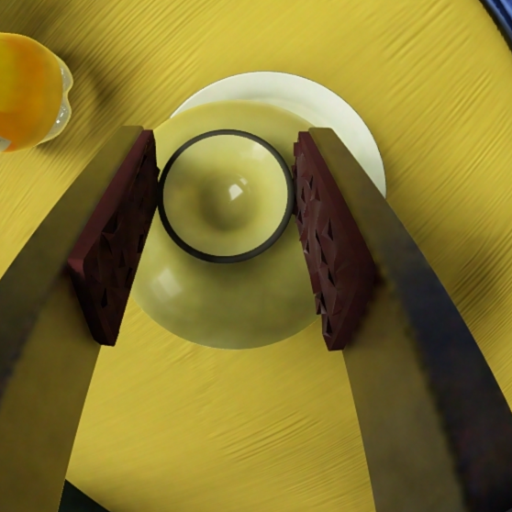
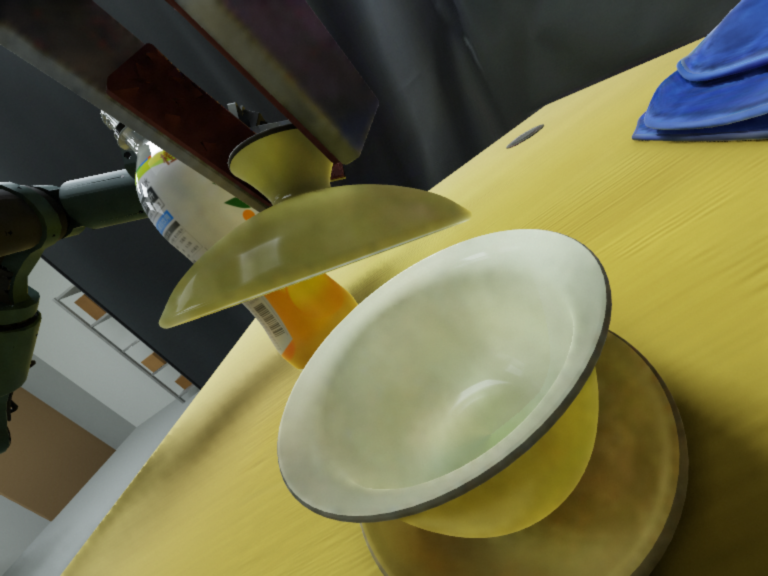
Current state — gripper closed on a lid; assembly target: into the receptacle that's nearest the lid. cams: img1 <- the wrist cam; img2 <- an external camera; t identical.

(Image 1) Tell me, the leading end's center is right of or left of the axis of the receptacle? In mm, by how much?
Left, 8.2 mm
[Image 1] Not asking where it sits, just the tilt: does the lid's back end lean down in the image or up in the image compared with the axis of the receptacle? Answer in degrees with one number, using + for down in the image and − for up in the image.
-21
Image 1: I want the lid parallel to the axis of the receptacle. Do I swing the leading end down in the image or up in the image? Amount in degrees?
Up, 21 degrees
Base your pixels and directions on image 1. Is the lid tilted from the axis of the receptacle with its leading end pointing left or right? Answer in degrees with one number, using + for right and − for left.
-3
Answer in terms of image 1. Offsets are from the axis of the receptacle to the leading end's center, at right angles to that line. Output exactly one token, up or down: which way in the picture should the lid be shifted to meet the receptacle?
up
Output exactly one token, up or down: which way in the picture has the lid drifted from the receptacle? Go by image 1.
down
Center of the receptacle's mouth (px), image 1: (264, 196)
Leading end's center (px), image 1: (233, 218)
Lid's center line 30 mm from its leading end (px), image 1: (224, 194)
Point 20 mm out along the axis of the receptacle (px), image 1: (262, 206)
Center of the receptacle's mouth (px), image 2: (410, 327)
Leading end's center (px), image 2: (330, 270)
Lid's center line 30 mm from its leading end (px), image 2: (287, 157)
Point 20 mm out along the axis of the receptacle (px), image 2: (367, 271)
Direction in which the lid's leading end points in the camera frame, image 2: [0.34, 0.93, 0.11]
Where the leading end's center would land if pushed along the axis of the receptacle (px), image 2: (385, 337)
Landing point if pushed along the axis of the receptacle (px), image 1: (241, 204)
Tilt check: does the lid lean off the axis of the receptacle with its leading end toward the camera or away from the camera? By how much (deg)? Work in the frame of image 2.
Toward, 11 degrees
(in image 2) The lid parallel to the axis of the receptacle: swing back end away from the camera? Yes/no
No
